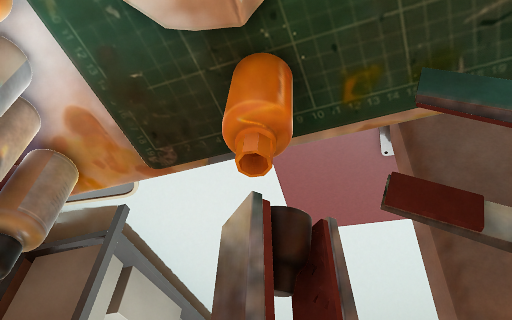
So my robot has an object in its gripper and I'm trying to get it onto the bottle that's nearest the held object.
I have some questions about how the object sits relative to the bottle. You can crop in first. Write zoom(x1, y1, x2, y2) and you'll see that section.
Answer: zoom(130, 70, 380, 320)
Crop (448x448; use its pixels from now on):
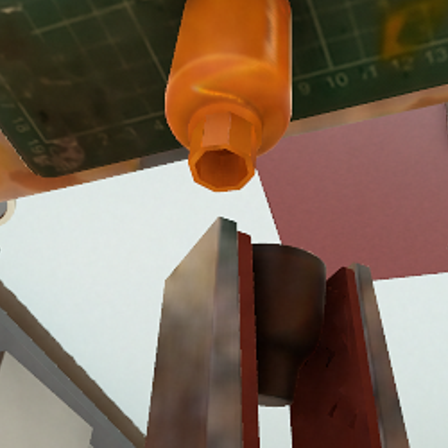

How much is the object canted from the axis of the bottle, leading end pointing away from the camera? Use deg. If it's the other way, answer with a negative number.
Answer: -18

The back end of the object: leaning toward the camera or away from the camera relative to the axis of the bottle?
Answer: Away

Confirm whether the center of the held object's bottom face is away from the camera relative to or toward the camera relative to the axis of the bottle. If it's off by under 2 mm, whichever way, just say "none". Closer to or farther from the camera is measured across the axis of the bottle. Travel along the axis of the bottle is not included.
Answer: Toward

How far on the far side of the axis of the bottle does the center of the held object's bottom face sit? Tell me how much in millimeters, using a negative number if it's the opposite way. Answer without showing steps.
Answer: -5.4

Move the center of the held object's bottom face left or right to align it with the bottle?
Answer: Left

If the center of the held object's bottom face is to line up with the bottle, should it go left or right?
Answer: Left
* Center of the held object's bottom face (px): [273, 263]
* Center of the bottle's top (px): [221, 168]
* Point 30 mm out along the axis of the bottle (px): [209, 276]
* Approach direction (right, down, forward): [0.07, -0.67, 0.74]
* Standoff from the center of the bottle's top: 30.2 mm
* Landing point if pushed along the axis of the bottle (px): [277, 154]
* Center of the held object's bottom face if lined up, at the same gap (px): [209, 277]
